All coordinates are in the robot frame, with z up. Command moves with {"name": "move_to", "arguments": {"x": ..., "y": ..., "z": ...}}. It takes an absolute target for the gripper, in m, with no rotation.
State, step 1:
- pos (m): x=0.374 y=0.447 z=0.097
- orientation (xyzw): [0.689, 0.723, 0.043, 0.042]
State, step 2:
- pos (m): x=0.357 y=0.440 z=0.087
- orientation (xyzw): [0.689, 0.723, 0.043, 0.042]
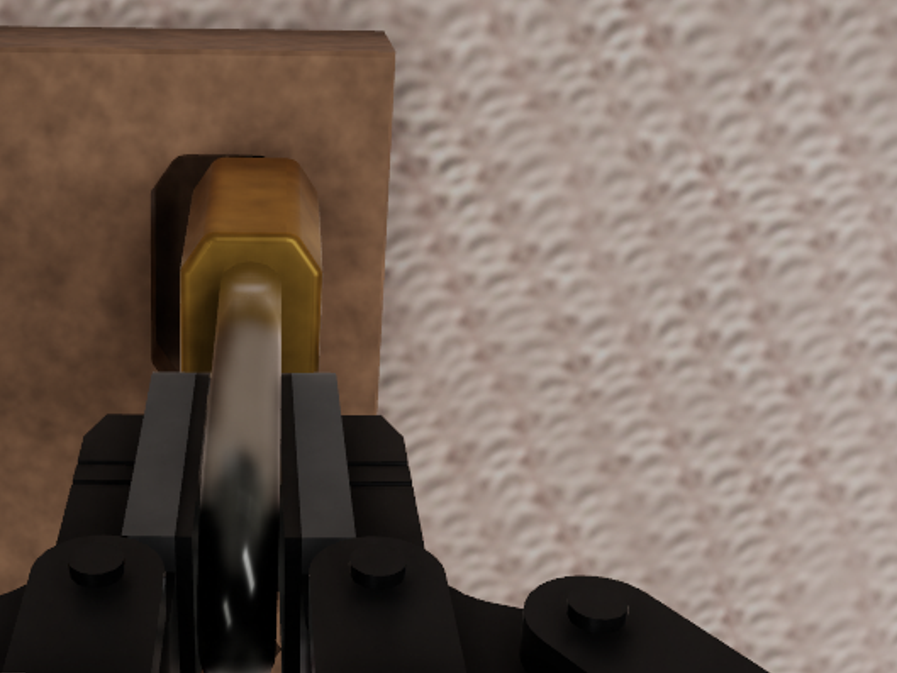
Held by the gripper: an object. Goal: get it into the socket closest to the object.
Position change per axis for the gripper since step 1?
x=-0.017 y=-0.007 z=-0.010
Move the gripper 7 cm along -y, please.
{"name": "move_to", "arguments": {"x": 0.357, "y": 0.370, "z": 0.087}}
